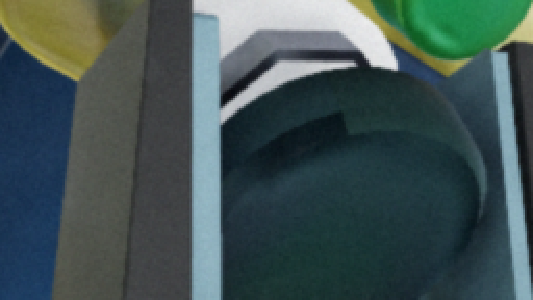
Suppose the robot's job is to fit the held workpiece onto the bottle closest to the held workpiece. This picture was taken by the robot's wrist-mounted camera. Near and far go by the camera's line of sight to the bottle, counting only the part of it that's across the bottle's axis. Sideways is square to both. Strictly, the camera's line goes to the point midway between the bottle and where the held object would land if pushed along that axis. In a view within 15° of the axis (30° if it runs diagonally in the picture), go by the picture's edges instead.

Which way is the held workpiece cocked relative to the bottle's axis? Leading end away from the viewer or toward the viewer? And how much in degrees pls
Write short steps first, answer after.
If it were straight, the held workpiece would be seen about 40° from end-on
It's seen about 44° from end-on
Its tail end leans 44 - 40 = 4° away from the viewer, so its leading end points toward the viewer
Answer: Toward, 4°
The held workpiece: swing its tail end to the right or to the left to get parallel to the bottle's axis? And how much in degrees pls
Right, 12°
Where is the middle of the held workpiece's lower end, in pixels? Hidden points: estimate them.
[323, 183]
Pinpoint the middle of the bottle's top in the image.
[297, 152]
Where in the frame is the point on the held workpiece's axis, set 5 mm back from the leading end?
[336, 214]
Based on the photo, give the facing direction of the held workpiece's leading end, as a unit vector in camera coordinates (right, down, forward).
[-0.29, -0.52, 0.80]
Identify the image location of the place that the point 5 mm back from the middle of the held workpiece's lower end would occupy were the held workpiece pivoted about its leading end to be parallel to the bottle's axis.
[343, 207]
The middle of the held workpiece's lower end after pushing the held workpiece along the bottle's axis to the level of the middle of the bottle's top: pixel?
[297, 153]
